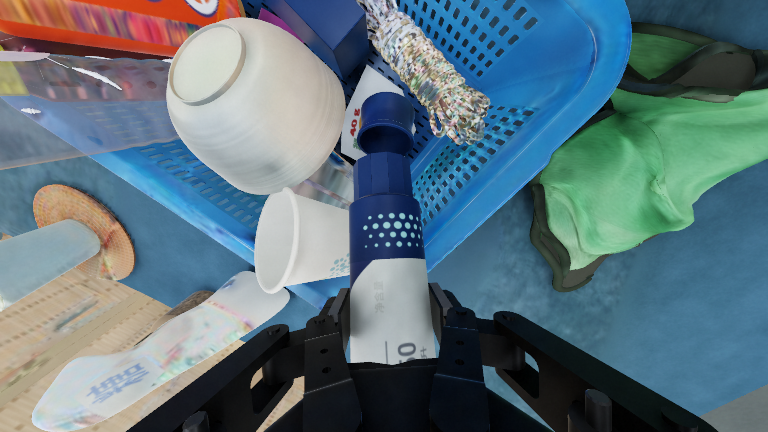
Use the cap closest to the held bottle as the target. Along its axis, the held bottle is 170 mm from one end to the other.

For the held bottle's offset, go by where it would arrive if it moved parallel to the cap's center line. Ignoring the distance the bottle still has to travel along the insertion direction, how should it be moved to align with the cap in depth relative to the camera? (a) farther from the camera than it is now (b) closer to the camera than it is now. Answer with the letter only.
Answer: a

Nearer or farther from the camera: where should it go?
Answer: farther

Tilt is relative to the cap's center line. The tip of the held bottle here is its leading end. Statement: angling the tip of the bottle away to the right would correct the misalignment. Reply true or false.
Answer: true

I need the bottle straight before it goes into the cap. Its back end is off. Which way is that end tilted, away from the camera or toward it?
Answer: Away from the camera.

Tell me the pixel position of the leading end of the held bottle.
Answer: (381, 167)

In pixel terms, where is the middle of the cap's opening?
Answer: (385, 143)

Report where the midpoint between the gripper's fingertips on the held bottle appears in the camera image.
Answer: (389, 302)

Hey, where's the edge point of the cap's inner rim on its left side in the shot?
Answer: (359, 141)

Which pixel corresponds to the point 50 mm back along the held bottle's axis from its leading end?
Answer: (385, 234)

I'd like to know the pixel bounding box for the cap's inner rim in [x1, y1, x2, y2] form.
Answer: [359, 125, 411, 158]

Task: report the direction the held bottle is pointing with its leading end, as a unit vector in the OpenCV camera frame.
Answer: [-0.06, -0.96, 0.29]

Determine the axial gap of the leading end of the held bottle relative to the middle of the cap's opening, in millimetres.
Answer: 31 mm

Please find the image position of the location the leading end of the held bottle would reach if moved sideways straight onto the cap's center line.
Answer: (382, 176)

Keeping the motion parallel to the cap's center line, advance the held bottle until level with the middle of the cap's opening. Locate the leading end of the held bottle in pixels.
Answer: (384, 132)

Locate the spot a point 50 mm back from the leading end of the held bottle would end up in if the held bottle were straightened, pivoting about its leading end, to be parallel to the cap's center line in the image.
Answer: (376, 233)
